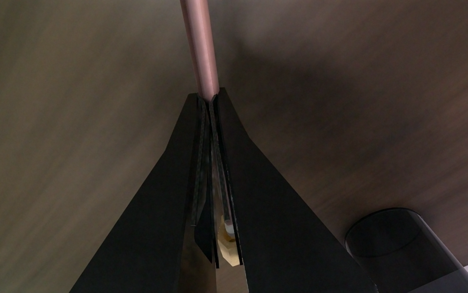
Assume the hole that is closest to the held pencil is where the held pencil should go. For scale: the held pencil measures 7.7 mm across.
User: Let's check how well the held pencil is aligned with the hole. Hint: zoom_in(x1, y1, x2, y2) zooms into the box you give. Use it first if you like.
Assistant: zoom_in(200, 190, 300, 290)
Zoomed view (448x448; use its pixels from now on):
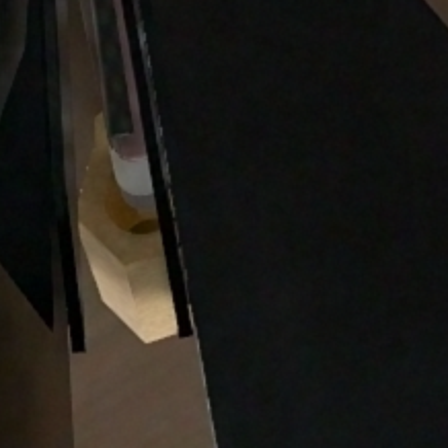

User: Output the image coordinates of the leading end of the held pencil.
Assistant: [145, 190]

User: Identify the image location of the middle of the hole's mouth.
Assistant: [141, 194]

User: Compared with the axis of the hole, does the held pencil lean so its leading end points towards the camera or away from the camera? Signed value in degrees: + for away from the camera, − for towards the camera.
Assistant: -8.9

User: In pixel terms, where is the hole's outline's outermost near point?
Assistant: [149, 233]

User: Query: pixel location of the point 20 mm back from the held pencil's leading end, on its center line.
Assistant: [133, 116]

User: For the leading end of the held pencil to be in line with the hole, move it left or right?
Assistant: left

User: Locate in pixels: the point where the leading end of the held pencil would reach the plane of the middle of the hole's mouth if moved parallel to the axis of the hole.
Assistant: [147, 195]

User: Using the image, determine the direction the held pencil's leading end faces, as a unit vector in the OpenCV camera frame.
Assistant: [0.08, 0.69, 0.72]

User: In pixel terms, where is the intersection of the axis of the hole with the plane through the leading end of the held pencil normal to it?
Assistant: [140, 189]
